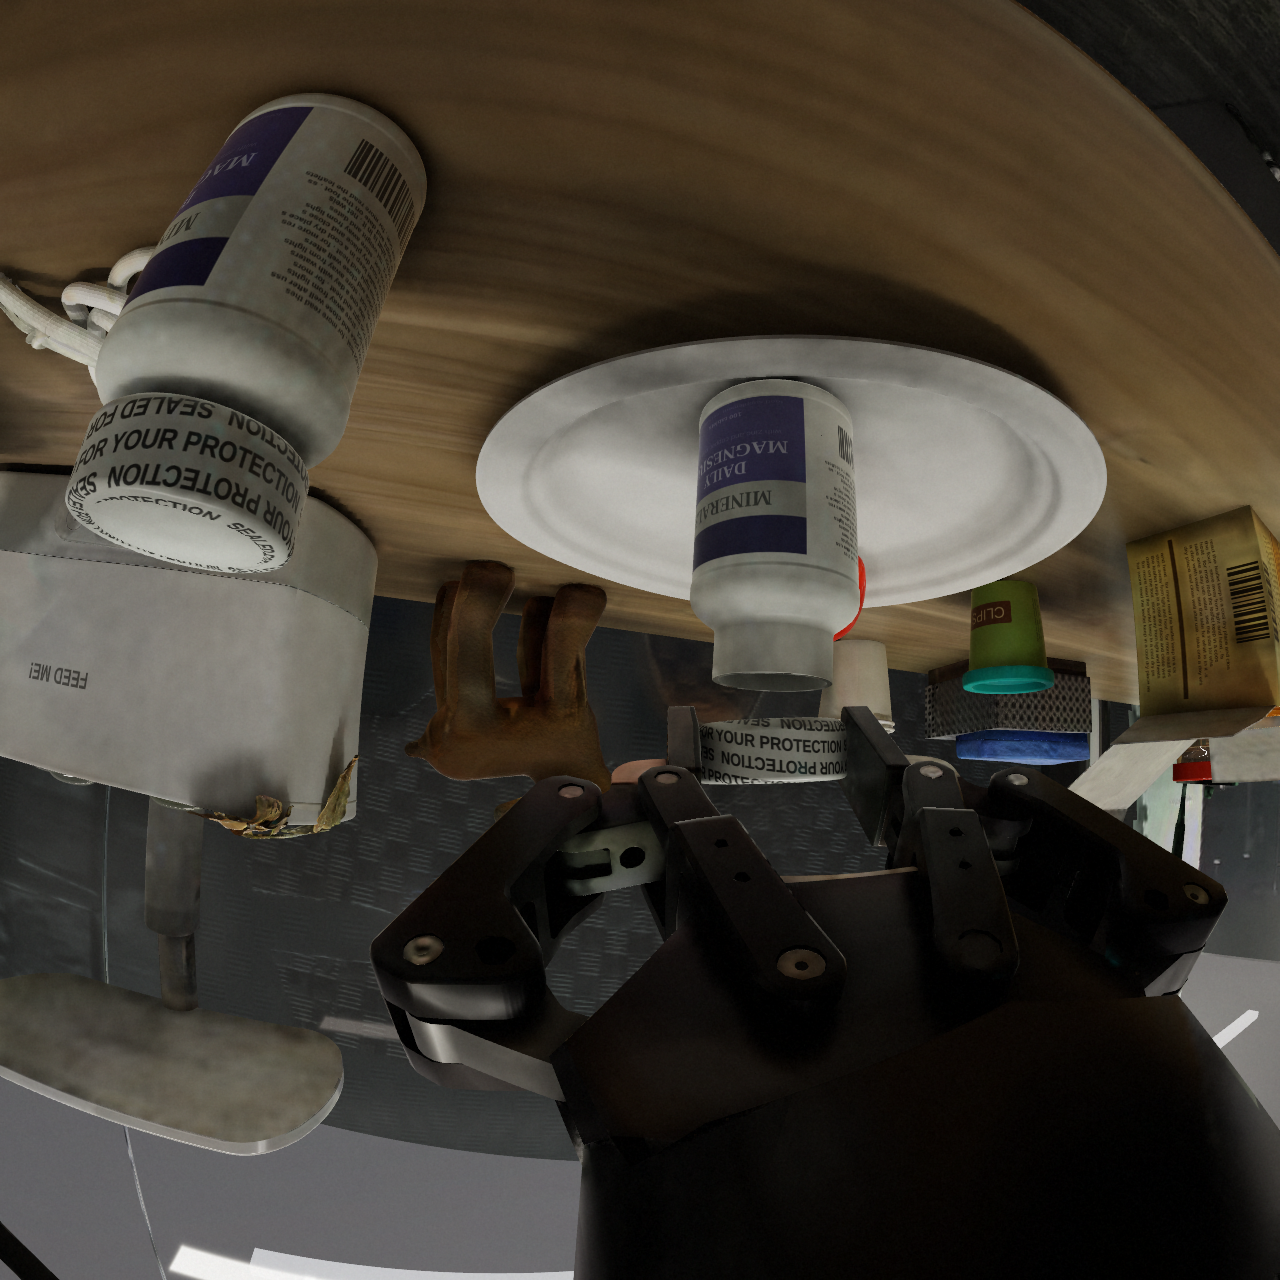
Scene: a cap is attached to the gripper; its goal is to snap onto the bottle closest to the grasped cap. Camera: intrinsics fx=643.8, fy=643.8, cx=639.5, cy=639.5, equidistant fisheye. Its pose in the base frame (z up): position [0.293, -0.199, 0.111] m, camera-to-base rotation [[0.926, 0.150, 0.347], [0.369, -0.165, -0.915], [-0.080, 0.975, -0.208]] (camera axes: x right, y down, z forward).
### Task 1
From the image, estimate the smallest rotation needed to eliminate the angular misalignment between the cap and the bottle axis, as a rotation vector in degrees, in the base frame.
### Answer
[1, -5, 0]
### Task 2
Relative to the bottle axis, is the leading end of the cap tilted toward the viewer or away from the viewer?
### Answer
toward
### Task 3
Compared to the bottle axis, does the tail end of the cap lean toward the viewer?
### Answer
no
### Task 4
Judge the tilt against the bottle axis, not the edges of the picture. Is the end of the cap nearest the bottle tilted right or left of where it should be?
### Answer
left
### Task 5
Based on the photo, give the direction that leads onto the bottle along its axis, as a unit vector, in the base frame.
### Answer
[0.00, 0.00, -1.00]
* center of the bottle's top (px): (772, 683)
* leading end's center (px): (770, 723)
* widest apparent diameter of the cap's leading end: 148 px
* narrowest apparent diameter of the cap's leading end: 10 px
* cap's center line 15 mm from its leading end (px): (771, 780)
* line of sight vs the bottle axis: 81°
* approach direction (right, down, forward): [0.08, -0.97, 0.21]
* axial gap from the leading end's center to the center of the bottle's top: 10.6 mm
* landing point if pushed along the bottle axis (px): (772, 683)
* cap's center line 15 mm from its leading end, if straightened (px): (766, 780)
